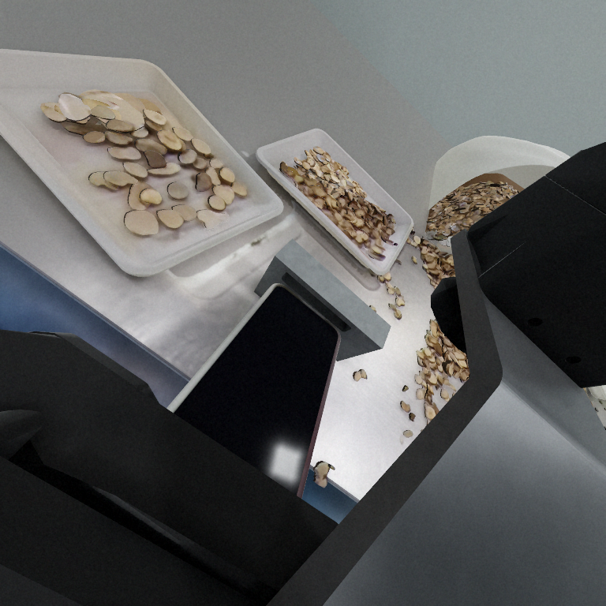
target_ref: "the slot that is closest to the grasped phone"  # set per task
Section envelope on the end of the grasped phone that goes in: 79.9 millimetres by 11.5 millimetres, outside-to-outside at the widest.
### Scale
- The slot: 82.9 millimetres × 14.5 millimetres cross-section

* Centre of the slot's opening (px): (316, 303)
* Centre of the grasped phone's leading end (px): (308, 309)
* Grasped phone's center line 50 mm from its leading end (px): (289, 346)
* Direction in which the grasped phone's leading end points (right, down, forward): [0.30, -0.55, 0.78]
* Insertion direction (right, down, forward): [0.49, -0.66, 0.56]
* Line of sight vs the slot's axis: 54 degrees
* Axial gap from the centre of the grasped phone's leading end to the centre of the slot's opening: 10.8 mm
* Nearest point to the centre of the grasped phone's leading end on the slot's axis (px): (310, 311)
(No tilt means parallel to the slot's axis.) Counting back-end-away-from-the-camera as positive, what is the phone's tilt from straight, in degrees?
-17 degrees
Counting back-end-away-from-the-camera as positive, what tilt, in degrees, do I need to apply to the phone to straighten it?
17 degrees
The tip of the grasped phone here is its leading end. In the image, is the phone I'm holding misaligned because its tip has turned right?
No
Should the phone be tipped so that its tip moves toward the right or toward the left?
Its tip should move toward the right.
